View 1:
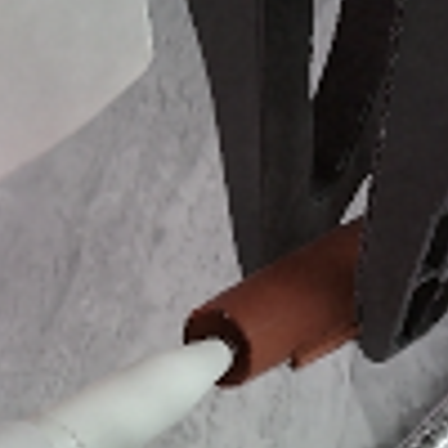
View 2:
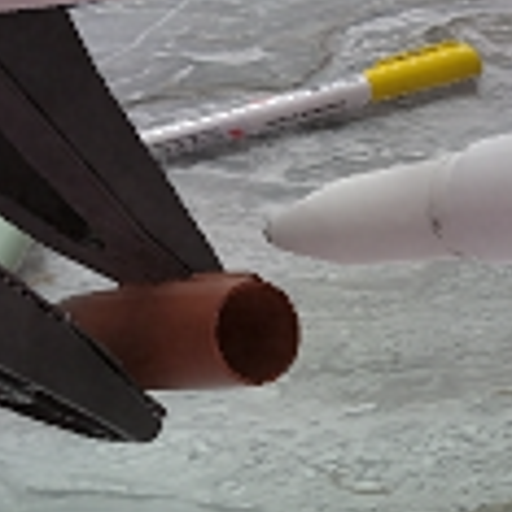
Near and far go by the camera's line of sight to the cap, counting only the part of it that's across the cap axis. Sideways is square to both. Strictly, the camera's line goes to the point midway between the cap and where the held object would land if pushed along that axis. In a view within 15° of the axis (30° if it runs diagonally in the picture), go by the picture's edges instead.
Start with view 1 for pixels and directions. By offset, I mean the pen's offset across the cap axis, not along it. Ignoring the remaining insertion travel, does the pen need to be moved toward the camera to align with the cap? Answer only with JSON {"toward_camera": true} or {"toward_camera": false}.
{"toward_camera": false}

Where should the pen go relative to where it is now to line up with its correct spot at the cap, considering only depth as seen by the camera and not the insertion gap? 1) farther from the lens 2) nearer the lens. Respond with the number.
1

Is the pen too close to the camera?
Yes.
